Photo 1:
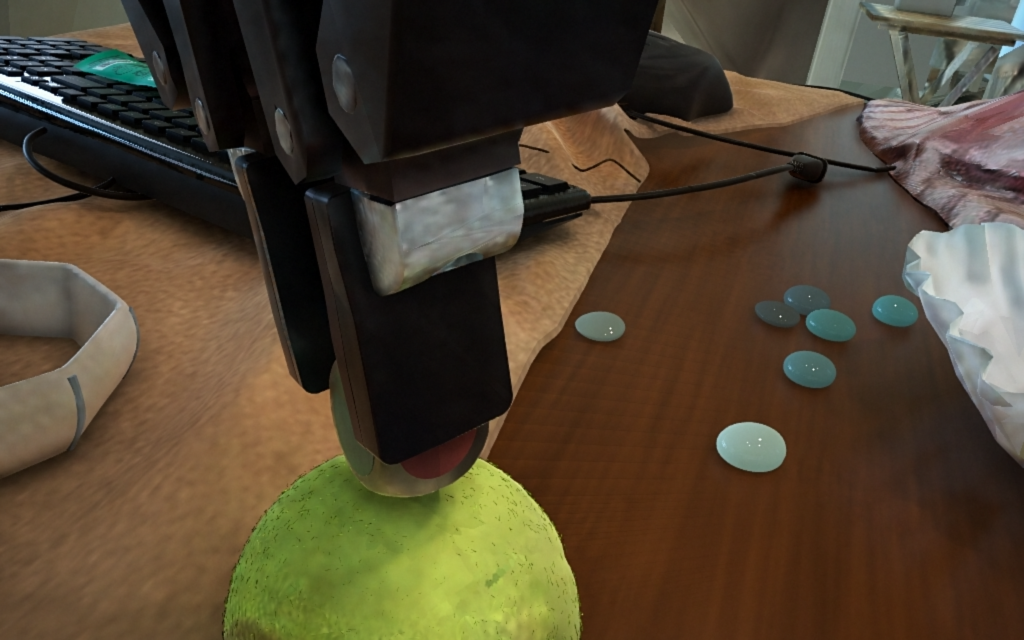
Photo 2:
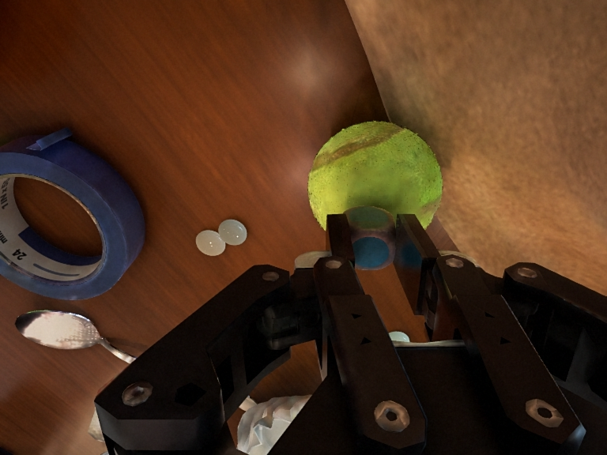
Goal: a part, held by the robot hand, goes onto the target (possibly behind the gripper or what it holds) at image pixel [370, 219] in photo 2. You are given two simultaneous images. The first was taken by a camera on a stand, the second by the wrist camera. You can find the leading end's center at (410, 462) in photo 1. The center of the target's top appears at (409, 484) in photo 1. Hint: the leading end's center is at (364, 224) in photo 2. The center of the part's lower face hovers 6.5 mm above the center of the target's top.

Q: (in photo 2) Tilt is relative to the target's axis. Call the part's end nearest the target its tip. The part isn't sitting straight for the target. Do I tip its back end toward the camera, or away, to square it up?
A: Away
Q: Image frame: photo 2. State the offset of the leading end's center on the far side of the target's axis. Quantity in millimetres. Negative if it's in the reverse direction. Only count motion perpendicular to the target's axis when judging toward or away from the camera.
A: -1.2
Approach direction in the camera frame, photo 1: [-0.10, 0.87, 0.49]
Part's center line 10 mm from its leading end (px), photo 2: (367, 236)
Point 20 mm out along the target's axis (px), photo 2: (367, 245)
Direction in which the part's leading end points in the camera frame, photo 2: [0.00, -0.50, 0.87]
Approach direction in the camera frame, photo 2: [0.18, -0.53, 0.83]
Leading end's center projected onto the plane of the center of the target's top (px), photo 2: (365, 216)
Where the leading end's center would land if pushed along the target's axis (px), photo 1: (408, 493)
